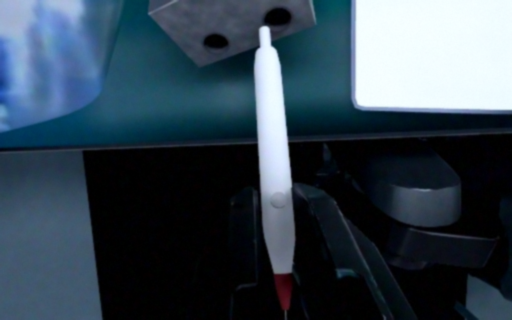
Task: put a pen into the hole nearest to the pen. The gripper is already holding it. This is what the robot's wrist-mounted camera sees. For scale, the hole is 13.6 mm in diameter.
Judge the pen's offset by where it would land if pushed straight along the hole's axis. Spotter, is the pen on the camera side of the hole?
Yes
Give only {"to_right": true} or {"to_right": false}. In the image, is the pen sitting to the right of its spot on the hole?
{"to_right": false}
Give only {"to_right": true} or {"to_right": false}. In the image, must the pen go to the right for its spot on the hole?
{"to_right": true}
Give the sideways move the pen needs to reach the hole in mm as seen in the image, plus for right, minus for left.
+7 mm
